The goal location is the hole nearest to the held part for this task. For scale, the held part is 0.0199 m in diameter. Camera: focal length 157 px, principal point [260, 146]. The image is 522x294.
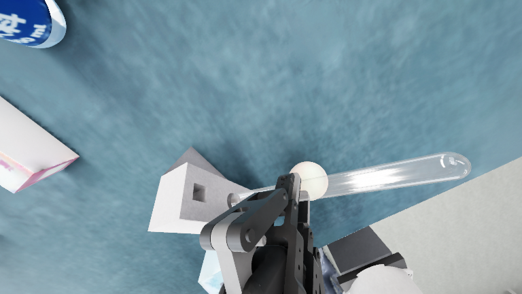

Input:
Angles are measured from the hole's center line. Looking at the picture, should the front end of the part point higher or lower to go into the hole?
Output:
lower
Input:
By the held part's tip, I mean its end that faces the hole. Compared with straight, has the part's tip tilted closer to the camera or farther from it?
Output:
Farther from the camera.
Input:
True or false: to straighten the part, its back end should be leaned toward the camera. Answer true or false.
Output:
false
